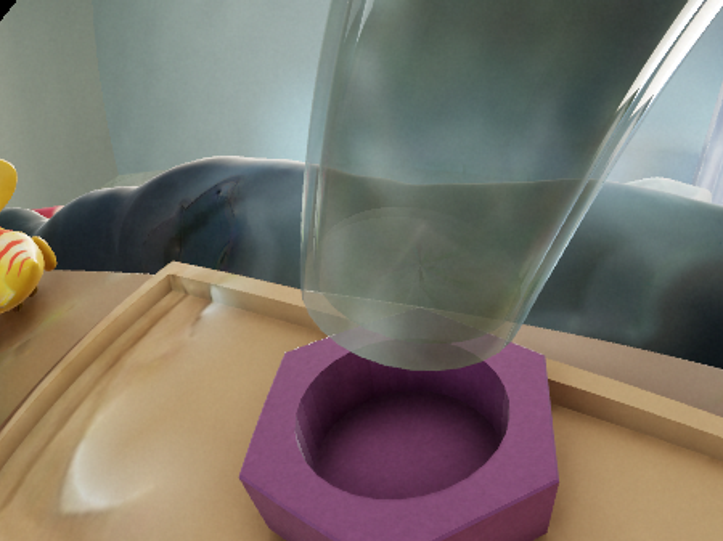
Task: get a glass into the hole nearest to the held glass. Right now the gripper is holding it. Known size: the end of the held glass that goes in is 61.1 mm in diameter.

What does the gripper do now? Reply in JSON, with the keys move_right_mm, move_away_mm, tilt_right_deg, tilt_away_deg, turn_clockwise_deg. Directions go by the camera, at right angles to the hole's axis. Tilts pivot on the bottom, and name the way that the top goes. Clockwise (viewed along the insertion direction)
{"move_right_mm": -6.9, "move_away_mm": -8.3, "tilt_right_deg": -12, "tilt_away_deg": 10, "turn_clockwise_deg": 0}
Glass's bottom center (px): (415, 281)
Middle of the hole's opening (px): (400, 406)
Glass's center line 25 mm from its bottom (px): (438, 201)
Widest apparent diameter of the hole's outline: 216 px
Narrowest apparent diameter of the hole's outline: 159 px
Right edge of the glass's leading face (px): (522, 292)
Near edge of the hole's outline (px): (410, 498)
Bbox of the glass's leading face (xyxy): [300, 216, 524, 370]
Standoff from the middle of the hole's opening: 37.2 mm
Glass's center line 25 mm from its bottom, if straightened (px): (414, 192)
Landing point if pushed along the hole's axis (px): (421, 385)
